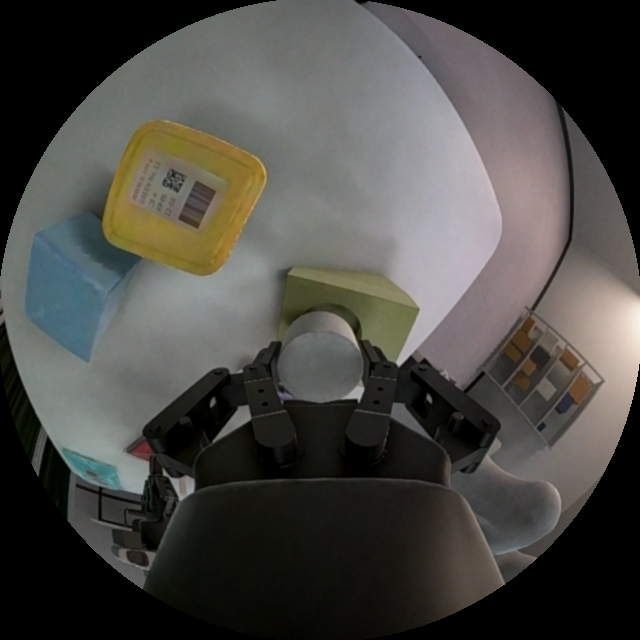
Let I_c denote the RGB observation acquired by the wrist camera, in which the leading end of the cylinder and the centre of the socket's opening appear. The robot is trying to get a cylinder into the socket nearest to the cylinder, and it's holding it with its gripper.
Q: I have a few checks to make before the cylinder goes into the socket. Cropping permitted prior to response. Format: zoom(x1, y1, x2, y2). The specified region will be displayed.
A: zoom(270, 230, 420, 380)
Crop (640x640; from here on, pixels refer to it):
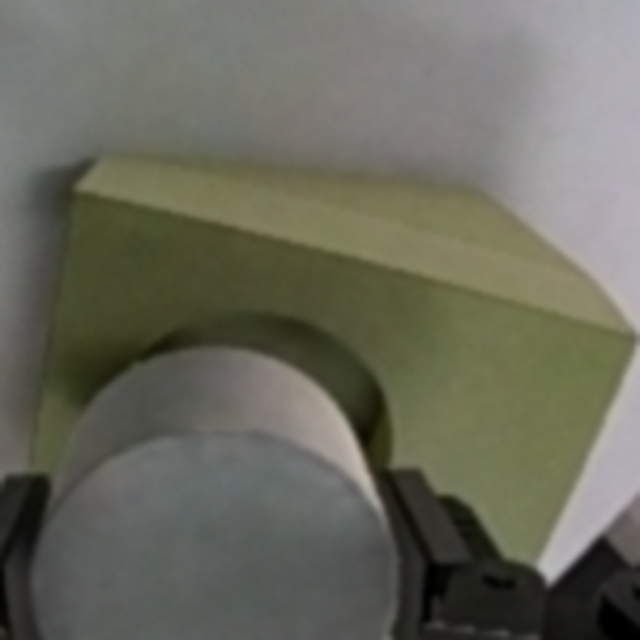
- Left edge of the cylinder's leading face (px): [61, 472]
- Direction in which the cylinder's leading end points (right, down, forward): [-0.02, -0.33, 0.94]
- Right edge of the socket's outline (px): [390, 464]
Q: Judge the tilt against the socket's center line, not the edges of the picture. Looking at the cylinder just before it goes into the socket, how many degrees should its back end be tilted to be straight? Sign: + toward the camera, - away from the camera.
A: -7°
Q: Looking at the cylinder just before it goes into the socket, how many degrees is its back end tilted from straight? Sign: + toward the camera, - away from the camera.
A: +7°
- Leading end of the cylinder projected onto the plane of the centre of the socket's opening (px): [219, 447]
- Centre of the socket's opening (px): [250, 444]
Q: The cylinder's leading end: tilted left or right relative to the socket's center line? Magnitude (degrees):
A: Left, 5°
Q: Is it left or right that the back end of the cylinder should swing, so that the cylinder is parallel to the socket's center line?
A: Left
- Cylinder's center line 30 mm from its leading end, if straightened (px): [193, 594]
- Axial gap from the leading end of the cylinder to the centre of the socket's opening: 15.1 mm
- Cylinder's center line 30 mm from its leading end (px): [214, 576]
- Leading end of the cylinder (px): [211, 489]
